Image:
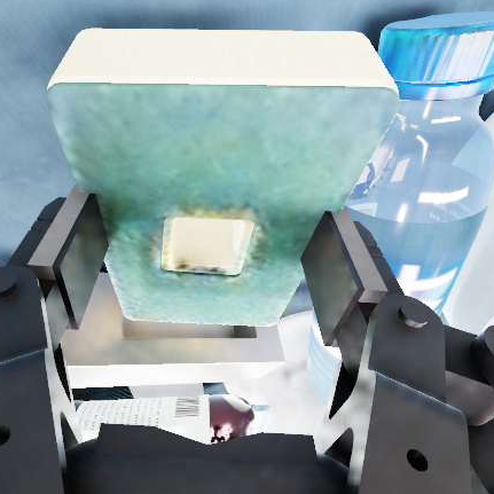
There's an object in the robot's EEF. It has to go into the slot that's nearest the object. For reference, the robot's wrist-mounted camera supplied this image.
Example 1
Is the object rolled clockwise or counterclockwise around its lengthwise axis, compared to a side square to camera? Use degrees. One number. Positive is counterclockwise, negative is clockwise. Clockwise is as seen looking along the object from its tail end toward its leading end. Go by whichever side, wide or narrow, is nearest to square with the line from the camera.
2

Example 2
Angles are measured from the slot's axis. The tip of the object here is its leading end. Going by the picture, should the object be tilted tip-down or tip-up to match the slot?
tip-up

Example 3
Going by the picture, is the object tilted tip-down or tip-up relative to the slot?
tip-down

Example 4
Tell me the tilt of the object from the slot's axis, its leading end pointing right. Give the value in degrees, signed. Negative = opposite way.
16

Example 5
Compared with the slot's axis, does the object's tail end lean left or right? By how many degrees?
Left, 16°

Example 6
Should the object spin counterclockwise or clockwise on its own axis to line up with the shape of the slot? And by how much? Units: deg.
Counterclockwise, 9°

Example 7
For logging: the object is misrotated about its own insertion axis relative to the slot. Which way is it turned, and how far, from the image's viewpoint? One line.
clockwise 9 degrees

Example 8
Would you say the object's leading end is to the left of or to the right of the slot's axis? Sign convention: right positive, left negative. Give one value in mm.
0.1

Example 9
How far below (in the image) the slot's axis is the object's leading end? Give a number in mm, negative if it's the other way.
-0.5

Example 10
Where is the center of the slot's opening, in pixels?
x=191, y=311

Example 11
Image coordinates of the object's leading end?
x=200, y=298

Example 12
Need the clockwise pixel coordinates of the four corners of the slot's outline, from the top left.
x=122, y=284, x=248, y=291, x=257, y=338, x=120, y=337

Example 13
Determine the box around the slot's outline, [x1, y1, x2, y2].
[120, 284, 257, 338]

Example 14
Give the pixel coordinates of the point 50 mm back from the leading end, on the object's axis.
x=206, y=231

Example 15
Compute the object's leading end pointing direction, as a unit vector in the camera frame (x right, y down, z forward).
[-0.05, 0.58, 0.81]

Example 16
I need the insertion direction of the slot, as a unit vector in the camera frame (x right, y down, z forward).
[-0.32, 0.53, 0.79]

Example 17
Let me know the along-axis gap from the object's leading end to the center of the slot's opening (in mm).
15.0 mm

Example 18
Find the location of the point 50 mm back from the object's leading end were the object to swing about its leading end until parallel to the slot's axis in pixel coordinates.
x=243, y=238

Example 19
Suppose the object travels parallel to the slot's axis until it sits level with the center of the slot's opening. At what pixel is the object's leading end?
x=191, y=311
